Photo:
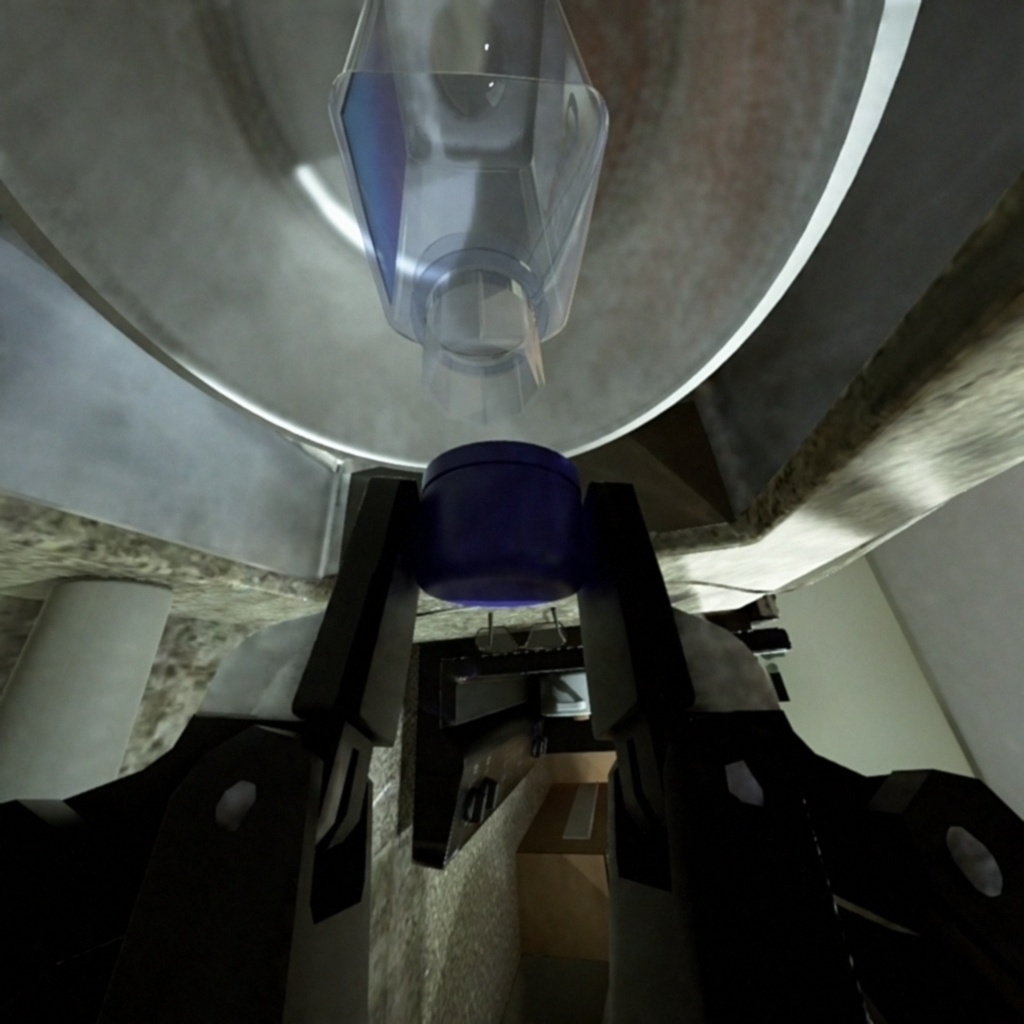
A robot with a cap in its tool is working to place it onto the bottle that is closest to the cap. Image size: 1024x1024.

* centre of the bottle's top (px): x=484, y=388
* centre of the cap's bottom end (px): x=501, y=487
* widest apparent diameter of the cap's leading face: 156 px
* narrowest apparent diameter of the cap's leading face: 78 px
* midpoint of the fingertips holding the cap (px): x=503, y=507
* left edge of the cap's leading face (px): x=424, y=487
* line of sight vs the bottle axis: 46°
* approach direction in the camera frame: [-0.07, -0.91, 0.42]
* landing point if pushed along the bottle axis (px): x=496, y=407
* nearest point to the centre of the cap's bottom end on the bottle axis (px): x=488, y=471

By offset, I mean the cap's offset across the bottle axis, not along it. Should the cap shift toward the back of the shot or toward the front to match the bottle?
Toward the front

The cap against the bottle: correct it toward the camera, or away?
toward the camera

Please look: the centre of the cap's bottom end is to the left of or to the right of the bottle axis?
right

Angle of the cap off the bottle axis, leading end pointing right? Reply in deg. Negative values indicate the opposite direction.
3
